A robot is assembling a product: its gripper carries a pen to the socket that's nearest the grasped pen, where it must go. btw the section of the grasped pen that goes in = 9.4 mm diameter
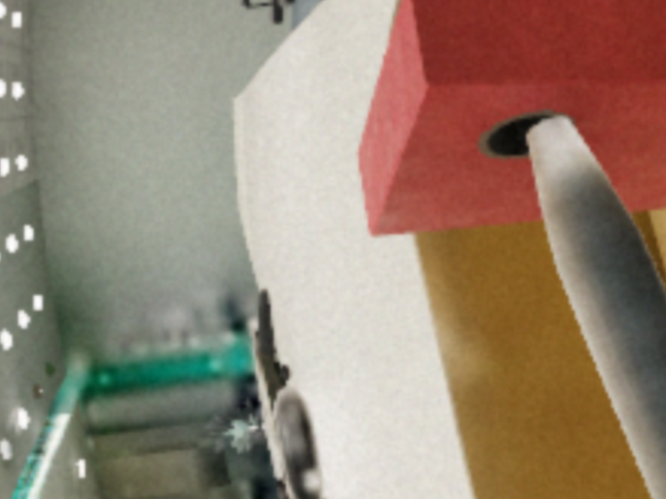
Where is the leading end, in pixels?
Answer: (548, 129)
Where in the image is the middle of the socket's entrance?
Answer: (527, 136)
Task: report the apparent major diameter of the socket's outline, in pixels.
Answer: 81
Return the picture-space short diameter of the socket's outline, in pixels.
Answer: 35
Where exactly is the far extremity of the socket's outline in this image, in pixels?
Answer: (531, 152)
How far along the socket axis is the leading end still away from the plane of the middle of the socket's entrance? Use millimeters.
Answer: 3 mm
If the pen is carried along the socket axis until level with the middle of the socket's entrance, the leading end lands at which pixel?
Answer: (542, 106)
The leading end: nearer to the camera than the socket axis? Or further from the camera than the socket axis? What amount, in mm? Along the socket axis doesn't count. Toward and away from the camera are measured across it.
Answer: 7 mm nearer
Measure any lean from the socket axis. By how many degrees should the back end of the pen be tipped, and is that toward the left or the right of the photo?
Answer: 7°, toward the left.
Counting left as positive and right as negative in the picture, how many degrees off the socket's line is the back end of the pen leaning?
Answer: -7°
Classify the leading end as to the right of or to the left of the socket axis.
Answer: right
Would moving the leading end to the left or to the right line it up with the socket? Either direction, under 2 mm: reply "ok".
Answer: left
